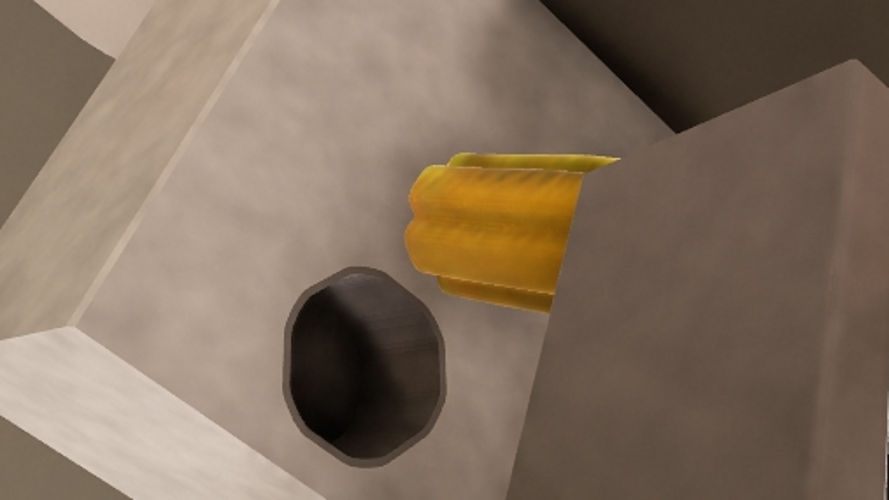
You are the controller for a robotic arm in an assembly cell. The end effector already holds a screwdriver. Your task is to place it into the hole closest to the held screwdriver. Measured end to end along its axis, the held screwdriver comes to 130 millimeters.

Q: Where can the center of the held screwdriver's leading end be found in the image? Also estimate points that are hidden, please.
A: (454, 221)

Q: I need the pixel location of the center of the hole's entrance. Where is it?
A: (368, 363)

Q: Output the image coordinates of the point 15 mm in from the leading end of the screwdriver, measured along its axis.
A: (557, 231)

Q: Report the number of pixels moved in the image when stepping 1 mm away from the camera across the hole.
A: 8.7

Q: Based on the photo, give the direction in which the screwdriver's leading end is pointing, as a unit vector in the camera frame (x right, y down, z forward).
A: [-0.61, -0.04, 0.79]

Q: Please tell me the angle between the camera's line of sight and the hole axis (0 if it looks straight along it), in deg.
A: 34.1 degrees

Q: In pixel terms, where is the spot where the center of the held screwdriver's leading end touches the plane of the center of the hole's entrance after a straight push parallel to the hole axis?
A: (333, 249)

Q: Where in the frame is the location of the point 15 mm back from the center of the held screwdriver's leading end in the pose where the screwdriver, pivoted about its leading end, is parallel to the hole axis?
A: (567, 195)

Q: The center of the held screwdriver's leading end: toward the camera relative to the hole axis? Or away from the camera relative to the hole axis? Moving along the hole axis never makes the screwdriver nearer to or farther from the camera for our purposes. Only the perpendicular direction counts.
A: Toward

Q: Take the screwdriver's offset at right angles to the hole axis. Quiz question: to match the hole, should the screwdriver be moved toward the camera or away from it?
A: Away from it

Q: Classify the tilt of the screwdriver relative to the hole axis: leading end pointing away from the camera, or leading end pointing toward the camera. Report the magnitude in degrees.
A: Away, 5.6 degrees

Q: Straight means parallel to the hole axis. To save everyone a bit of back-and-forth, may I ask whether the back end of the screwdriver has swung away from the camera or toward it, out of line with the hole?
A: Toward

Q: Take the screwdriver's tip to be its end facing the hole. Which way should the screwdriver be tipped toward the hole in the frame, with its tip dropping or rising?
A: dropping

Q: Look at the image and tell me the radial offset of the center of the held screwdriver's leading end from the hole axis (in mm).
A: 12 mm
